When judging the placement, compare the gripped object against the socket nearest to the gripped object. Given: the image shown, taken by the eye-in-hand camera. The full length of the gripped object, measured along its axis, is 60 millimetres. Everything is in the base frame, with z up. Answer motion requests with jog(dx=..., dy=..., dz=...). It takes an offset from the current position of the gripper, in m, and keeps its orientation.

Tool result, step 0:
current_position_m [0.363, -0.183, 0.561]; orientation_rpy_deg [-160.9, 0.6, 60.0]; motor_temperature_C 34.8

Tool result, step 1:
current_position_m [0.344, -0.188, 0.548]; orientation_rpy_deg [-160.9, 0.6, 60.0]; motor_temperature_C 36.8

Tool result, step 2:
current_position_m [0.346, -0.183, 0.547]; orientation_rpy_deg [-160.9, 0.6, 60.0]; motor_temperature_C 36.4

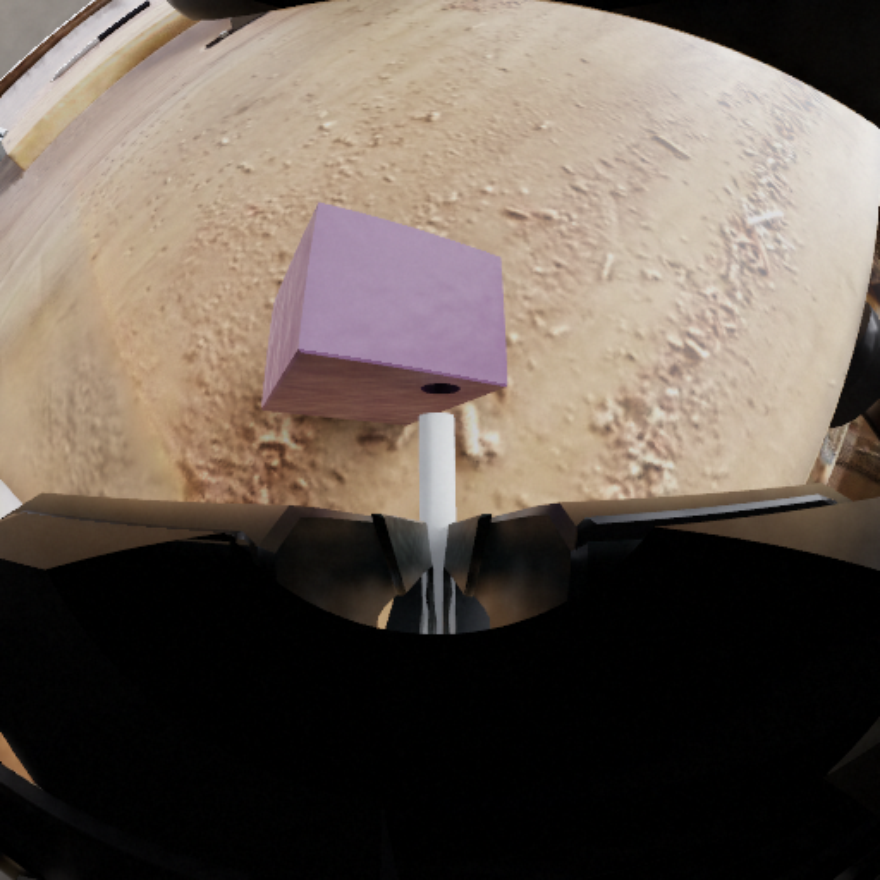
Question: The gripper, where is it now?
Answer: [0.346, -0.183, 0.547]
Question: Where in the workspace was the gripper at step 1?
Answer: [0.344, -0.188, 0.548]
